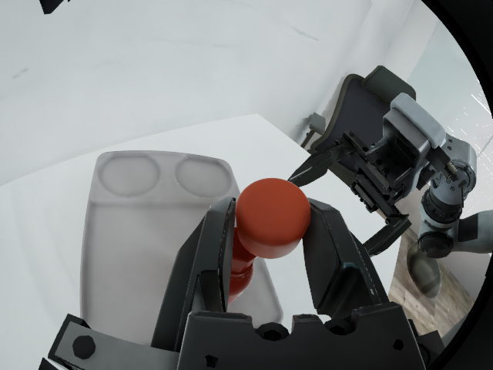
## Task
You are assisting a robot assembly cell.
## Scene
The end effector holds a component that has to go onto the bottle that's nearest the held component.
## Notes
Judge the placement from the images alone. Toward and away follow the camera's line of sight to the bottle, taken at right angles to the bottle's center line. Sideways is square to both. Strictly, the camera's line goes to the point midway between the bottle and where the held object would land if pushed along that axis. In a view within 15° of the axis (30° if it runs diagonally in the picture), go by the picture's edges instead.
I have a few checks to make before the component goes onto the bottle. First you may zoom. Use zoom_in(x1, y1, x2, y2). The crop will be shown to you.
zoom_in(170, 150, 330, 310)
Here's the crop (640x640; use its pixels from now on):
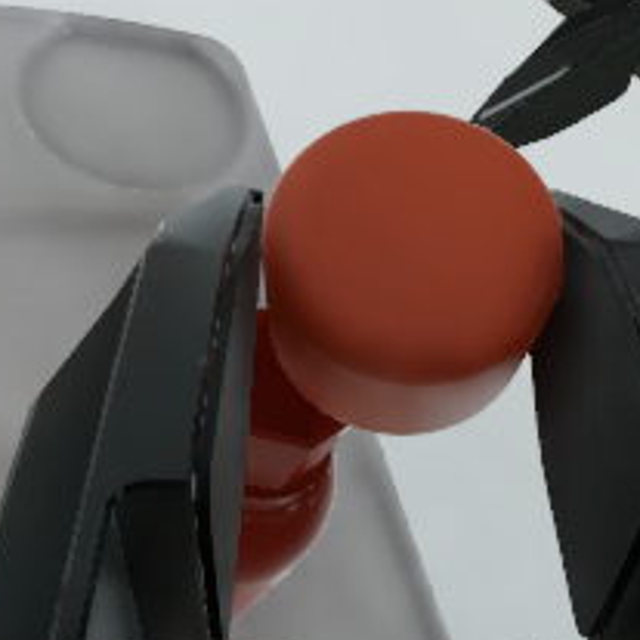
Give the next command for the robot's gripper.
Tilt the component's tail end 11° right and 21° away from the camera, pivoting on its leading end. Move the component 7.1 mm left and 10.0 mm away from the camera. Then slide it straight on.
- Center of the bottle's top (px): [286, 375]
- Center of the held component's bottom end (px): [400, 310]
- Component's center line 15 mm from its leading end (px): [412, 250]
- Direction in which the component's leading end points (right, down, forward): [0.00, 0.57, 0.82]
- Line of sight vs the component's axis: 25°
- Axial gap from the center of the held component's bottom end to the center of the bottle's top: 35.9 mm
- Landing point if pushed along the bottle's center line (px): [292, 447]
